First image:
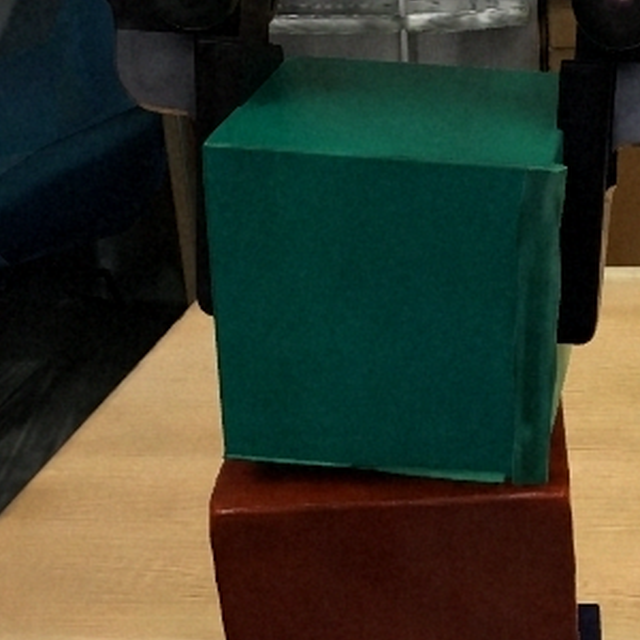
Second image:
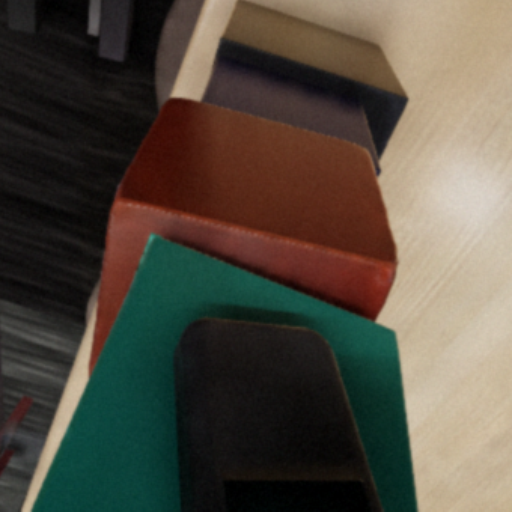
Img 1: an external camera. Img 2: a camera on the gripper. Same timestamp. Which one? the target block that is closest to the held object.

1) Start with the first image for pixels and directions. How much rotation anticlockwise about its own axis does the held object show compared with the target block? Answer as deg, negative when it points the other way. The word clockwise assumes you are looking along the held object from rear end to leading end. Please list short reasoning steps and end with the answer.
Across its leading end, its midline runs from (263, 391) to (562, 414)
Matched to the target block, that would run from (259, 400) to (563, 404)
So it's rolled about 8° clockwise
So: -8

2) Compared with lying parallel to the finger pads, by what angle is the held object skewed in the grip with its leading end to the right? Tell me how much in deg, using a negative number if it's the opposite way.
0

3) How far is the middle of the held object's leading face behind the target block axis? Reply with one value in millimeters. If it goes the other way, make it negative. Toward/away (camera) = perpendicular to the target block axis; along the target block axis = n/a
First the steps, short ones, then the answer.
The first image: leading end at (412, 402), target block at (397, 423)
The second image: leading end at (228, 358), target block at (227, 337)
Let g be the gap along the axis, d the offset away from the first image's camera, and s the offset to the right in the first image
s ≈ 2.5 mm
In the first image it looks 2.9 mm out along the axis: 0.91 g + 0.4 d = 2.9
In the second image it looks 0.7 mm across the axis (right is positive): 1.0 d - 0.04 s = 0.7
Solving: g = 2.8 mm, d = 0.8 mm
So: 0.8

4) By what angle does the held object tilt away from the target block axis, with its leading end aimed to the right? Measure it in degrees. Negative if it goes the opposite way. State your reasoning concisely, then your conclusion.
Leading end at (412, 402)
30 mm back along its center line: (409, 210)
If it were straight, that would be at (394, 206)
The difference has a component of 14.1 px to the right
At about 7.16 px/mm, that's 14.1 / 7.16 = 2.0 mm
Its rear end leans asin(2.0 / 30) = 4° that way, so its leading end points to the left
So: -4

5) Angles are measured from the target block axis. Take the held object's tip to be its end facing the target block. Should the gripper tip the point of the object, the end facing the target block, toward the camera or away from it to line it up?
Toward the camera

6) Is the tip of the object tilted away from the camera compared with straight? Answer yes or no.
yes
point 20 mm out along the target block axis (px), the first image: (385, 296)
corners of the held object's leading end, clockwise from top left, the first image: (299, 329), (577, 349), (545, 489), (220, 463)
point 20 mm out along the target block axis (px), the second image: (215, 430)
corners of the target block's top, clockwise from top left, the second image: (108, 195), (406, 268), (314, 440), (83, 392)
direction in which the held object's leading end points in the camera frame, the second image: [0.13, -0.58, 0.81]
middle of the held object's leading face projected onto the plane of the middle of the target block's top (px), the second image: (230, 346)
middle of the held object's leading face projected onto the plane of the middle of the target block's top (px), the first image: (413, 420)

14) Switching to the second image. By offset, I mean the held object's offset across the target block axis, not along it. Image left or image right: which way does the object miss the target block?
Image right

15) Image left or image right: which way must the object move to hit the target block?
Image left
